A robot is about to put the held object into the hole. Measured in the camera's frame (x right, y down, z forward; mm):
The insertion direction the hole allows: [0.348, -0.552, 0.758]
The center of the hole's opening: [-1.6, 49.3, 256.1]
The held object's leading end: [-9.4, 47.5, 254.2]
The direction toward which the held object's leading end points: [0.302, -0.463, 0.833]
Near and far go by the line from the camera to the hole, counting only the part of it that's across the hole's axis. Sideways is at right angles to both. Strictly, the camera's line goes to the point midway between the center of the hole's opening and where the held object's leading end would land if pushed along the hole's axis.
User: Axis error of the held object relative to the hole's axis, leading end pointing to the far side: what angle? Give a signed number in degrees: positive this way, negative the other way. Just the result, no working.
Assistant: 7

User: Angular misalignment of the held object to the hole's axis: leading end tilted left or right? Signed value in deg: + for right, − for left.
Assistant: 0

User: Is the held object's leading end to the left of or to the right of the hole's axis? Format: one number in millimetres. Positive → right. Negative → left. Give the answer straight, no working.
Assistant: -7.6
